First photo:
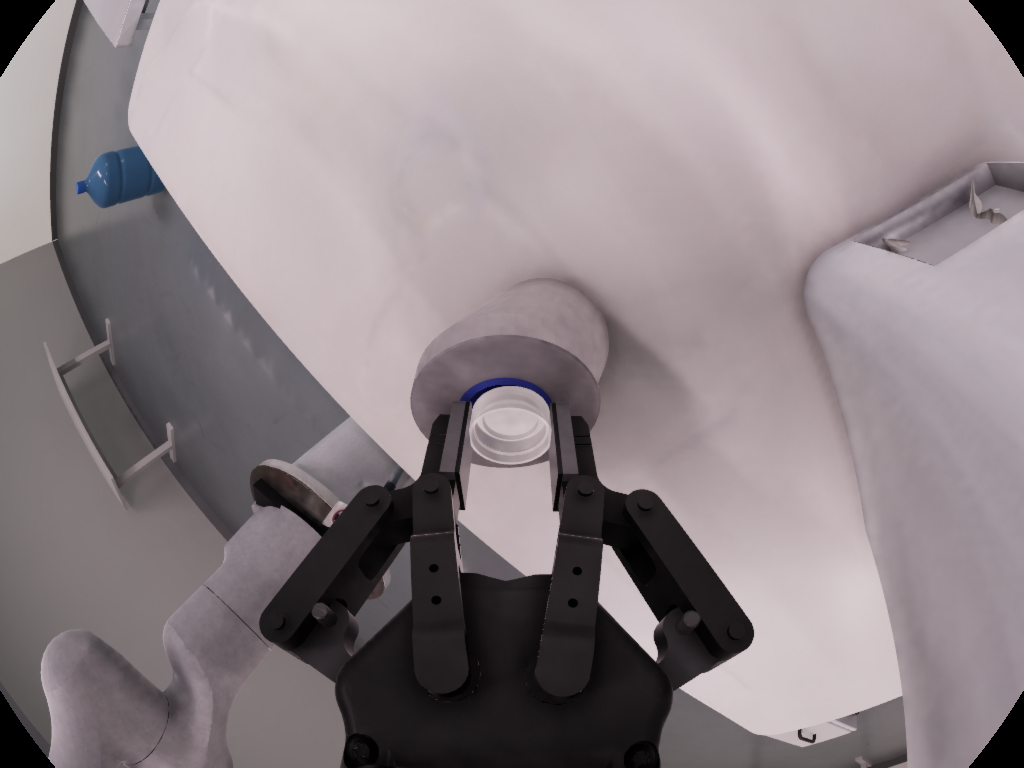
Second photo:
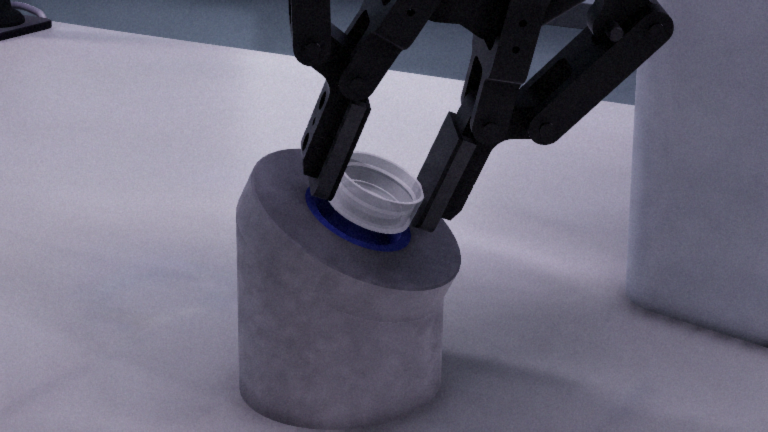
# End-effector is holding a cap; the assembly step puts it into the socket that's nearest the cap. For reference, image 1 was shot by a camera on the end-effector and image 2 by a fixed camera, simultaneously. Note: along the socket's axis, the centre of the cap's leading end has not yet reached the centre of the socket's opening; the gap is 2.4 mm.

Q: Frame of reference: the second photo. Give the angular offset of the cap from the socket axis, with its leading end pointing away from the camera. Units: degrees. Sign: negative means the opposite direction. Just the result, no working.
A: -2

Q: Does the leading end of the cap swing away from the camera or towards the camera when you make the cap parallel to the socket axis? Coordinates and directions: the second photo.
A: Away

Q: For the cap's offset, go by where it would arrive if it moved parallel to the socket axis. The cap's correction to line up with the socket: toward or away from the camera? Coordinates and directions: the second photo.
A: Toward

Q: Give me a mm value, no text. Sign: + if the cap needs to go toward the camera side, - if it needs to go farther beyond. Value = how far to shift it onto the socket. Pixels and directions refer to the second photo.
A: 3

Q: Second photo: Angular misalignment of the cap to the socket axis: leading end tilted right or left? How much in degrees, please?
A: Right, 2°

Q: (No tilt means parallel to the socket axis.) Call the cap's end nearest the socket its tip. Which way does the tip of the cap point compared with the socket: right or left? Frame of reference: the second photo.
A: Right
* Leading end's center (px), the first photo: [510, 414]
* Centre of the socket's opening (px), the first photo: [505, 413]
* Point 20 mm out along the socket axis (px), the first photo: [505, 452]
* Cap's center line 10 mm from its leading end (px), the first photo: [510, 432]
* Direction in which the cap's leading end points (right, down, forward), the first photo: [0.01, -0.65, 0.76]
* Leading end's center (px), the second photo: [366, 208]
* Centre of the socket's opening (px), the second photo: [358, 215]
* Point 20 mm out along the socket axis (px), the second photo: [382, 168]
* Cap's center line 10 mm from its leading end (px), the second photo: [378, 184]
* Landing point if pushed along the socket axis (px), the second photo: [363, 213]
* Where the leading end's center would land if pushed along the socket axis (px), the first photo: [510, 410]

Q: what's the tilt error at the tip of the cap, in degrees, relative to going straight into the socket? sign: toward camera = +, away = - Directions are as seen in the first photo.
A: -3°

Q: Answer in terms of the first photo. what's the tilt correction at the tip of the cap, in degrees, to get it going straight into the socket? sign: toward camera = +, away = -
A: +3°

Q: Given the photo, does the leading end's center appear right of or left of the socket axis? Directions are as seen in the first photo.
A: Right

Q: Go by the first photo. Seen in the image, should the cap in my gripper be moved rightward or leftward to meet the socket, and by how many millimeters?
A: Leftward, 2 mm
